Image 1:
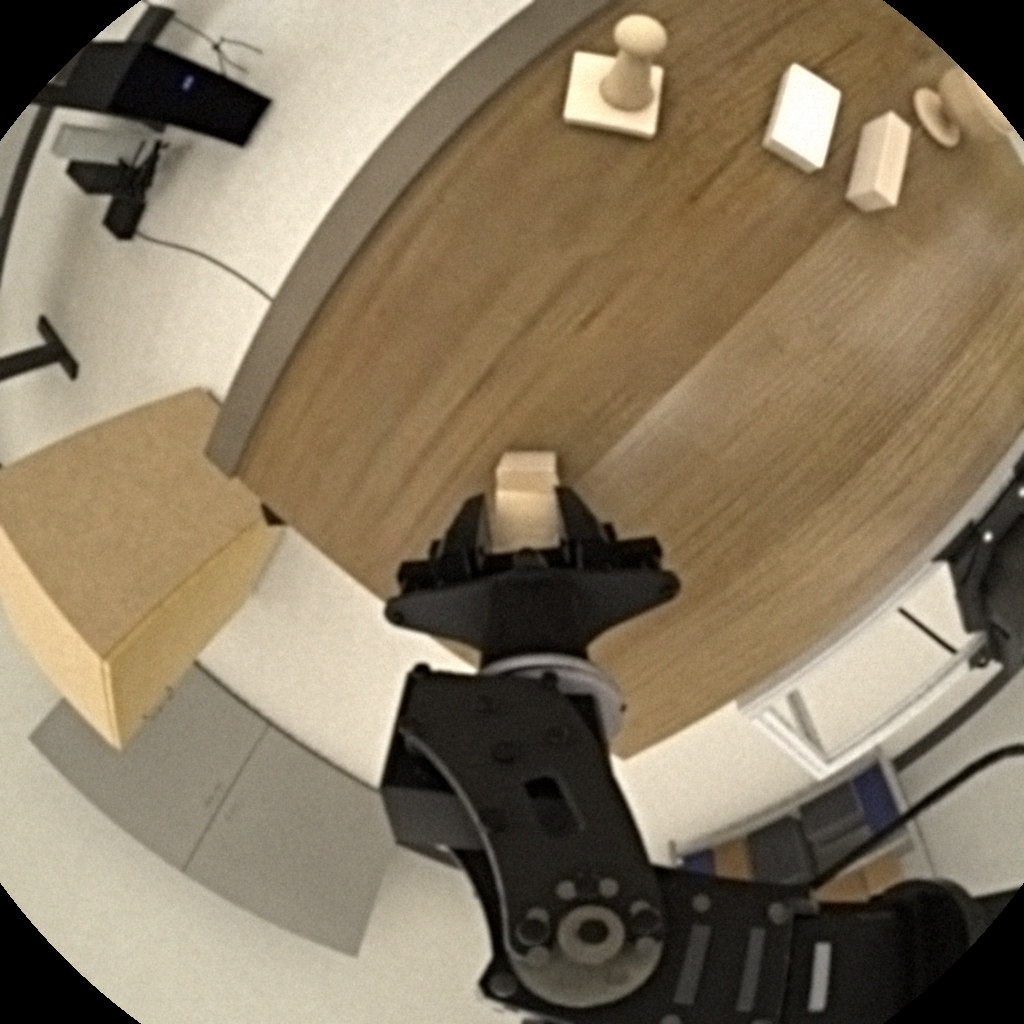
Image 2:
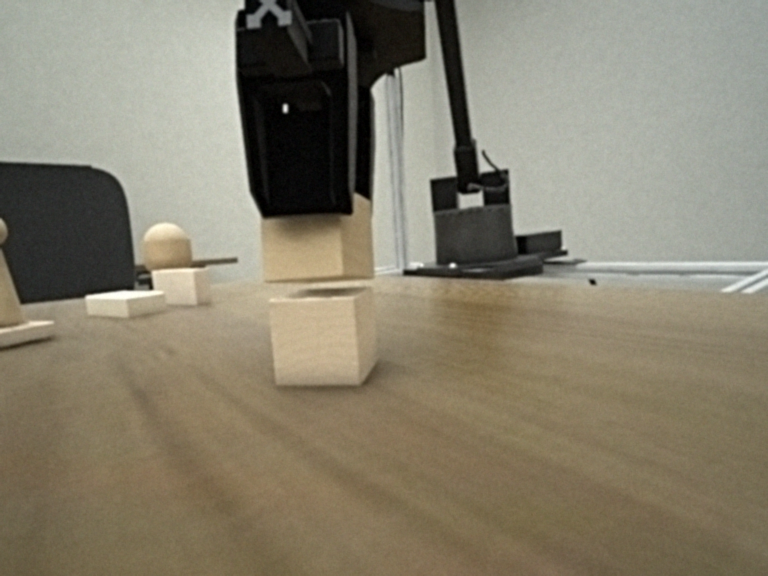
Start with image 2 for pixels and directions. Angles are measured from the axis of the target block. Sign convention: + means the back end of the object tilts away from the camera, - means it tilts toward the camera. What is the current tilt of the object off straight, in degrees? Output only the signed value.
+7
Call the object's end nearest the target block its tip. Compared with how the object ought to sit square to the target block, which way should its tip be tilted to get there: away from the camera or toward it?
Away from the camera
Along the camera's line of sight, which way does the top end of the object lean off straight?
Away from the camera
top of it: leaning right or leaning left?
right
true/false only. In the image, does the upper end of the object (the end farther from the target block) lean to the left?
false
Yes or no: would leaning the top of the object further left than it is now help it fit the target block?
yes
